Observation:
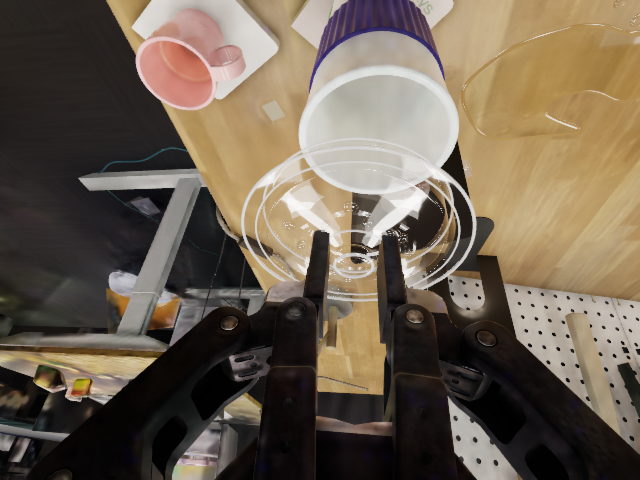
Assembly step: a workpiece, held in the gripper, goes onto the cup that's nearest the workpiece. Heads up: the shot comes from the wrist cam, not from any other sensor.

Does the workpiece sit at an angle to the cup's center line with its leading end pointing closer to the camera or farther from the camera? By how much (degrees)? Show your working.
If it were straight, the workpiece would be seen about 51° from end-on
It's seen about 46° from end-on
Its rear end leans 51 - 46 = 5° closer to the camera, so its leading end points farther from the camera
=> 5 deg farther
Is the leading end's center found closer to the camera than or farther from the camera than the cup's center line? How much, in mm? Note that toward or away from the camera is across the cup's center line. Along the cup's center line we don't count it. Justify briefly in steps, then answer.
Leading end at [355, 216], cup at [376, 142]
Gap along the axis ≈ 65.7 mm
Pushed straight on, it lands at [357, 122]
Its miss has a component of 20.7 px closer to the camera
Scale that way ≈ 1.46 px/mm
Offset = 20.7 / 1.46 = 14.2 mm
=> 14.2 mm closer
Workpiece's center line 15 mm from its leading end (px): [354, 242]
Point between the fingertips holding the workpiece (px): [354, 249]
